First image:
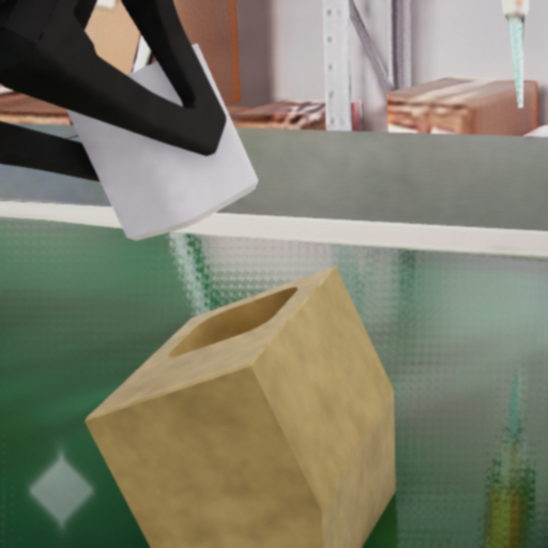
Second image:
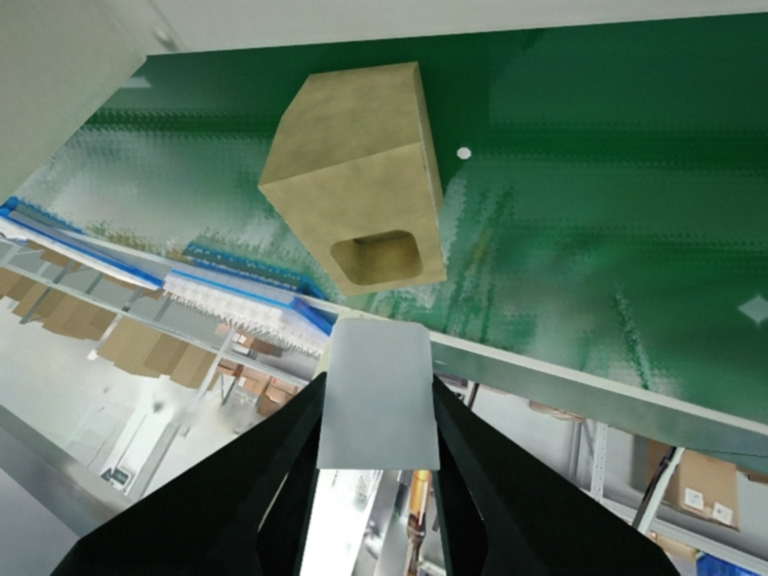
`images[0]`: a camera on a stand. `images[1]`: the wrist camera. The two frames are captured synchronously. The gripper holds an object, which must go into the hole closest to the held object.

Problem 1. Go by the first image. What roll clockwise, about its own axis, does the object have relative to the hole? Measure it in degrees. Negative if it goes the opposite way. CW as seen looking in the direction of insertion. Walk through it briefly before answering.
Across its leading end, its midline runs from (154, 237) to (232, 193)
Matched to the hole, that would run from (172, 231) to (215, 198)
So it's rolled about 25° clockwise
Answer: +25
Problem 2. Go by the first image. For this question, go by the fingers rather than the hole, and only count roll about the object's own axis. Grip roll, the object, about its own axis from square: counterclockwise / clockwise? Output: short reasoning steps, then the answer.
Across its leading end, its midline runs from (154, 237) to (232, 193)
Square in the fingers, that would run from (159, 235) to (227, 194)
So it's rolled about 8° clockwise
Answer: Clockwise
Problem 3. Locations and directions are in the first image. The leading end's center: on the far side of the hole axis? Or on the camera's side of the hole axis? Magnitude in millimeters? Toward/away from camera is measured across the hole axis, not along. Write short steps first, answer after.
The first image: leading end at (194, 214), hole at (233, 321)
The second image: leading end at (378, 335), hole at (378, 261)
Let g be the gap along the axis, d the offset away from the first image's camera, and s the offset to the right in the first image
s ≈ 3.8 mm
In the first image it looks 35.3 mm out along the axis: 0.98 g + 0.2 d = 35.3
In the second image it looks -0.2 mm across the axis (right is positive): 0.72 d - 0.69 s = -0.2
Solving: g = 35.3 mm, d = 3.4 mm
Answer: Far side, 3.4 mm
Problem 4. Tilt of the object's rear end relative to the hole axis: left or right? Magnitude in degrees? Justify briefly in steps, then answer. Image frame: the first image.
Leading end at (194, 214)
30 mm back along its center line: (154, 126)
If it were straight, that would be at (152, 127)
The difference has a component of 2.2 px right
At about 3.26 px/mm, that's 2.2 / 3.26 = 0.7 mm
Its rear end leans asin(0.7 / 30) = 1° that way, so its leading end points left
Answer: Right, 1 deg
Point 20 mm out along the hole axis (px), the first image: (205, 265)
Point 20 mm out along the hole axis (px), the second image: (378, 298)
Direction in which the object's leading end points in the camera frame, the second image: [0.01, -0.85, 0.52]
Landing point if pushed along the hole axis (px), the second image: (378, 267)
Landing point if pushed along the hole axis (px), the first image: (243, 314)
